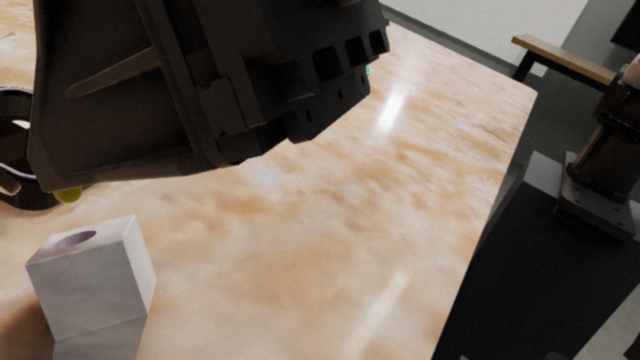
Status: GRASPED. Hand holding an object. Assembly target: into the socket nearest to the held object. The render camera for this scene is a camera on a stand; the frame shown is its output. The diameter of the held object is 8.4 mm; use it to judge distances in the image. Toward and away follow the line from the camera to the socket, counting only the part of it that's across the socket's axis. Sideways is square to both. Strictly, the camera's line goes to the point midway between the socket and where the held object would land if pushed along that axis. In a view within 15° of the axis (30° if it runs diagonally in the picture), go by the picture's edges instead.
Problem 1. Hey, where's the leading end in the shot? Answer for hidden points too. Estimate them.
[72, 202]

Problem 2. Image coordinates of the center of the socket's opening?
[75, 239]

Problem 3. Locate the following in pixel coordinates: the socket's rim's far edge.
[73, 234]

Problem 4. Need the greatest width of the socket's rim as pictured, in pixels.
46 px

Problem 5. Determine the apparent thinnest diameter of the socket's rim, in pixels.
10 px

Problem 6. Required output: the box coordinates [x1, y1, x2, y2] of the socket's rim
[53, 230, 96, 248]

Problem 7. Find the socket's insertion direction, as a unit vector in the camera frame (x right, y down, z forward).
[0.20, 0.94, 0.27]

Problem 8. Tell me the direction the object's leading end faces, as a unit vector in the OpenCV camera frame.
[0.21, 0.93, 0.29]

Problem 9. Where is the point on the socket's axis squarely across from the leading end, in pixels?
[61, 201]

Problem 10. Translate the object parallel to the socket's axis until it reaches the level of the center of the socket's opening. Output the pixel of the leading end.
[86, 241]

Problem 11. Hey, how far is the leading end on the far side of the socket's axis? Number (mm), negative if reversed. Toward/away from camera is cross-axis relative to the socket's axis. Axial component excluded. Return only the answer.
-7

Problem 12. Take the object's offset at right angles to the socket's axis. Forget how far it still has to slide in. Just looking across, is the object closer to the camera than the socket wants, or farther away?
closer

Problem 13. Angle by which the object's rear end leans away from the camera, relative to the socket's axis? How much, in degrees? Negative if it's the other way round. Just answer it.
-0.6
